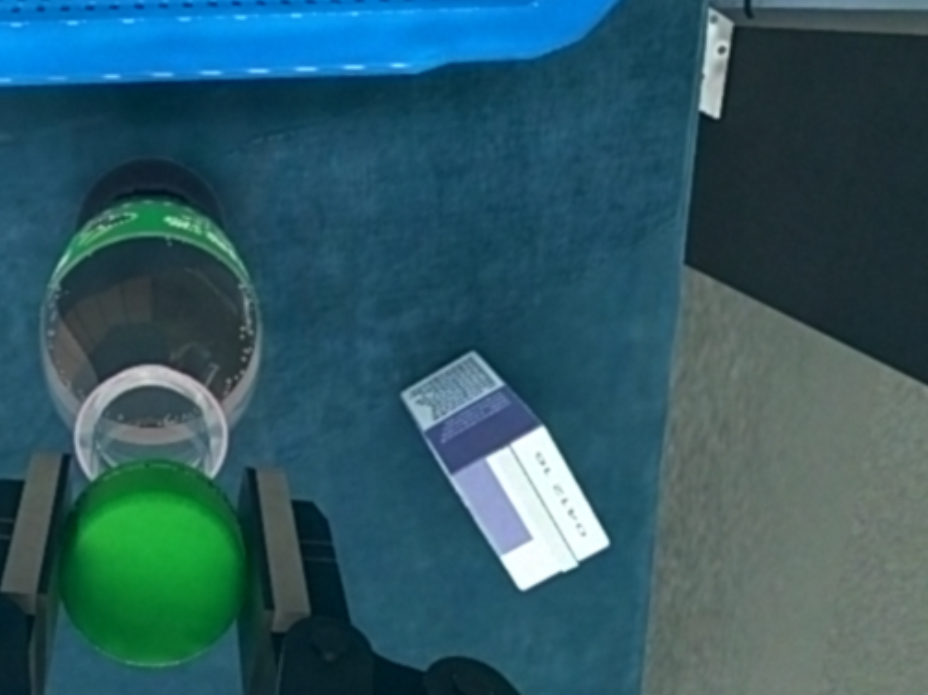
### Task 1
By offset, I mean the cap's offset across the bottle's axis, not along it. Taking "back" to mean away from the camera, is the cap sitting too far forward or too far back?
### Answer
too far forward

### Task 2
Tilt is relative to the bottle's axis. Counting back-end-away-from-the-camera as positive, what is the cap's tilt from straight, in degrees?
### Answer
-9 degrees

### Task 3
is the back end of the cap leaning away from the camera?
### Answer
no
